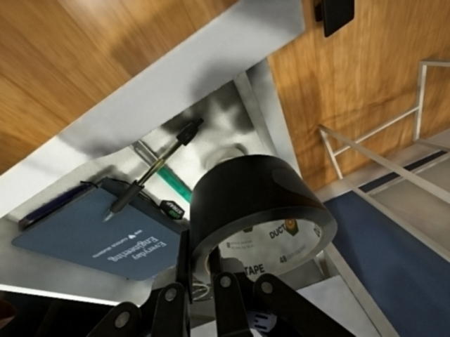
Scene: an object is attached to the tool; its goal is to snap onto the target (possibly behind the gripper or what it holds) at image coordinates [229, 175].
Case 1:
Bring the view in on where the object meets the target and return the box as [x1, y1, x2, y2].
[140, 150, 320, 330]
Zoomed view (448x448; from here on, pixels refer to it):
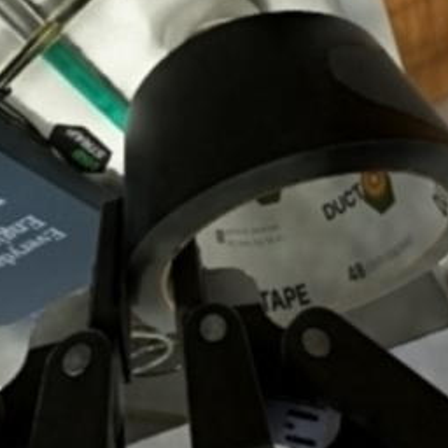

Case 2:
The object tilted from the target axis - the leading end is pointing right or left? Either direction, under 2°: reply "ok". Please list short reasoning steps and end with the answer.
Leading end at (261, 121)
50 mm back along its center line: (312, 264)
If it were straight, that would be at (314, 263)
The difference has a component of 2.7 px left
At about 3.76 px/mm, that's 2.7 / 3.76 = 0.7 mm
Its rear end leans asin(0.7 / 50) = 1° that way, so its leading end points right
Answer: ok
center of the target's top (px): (223, 64)
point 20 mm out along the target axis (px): (234, 96)
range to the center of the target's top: 17.8 cm
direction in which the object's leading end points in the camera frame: [-0.17, -0.62, 0.77]
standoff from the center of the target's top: 39.1 mm
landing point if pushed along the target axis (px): (236, 53)
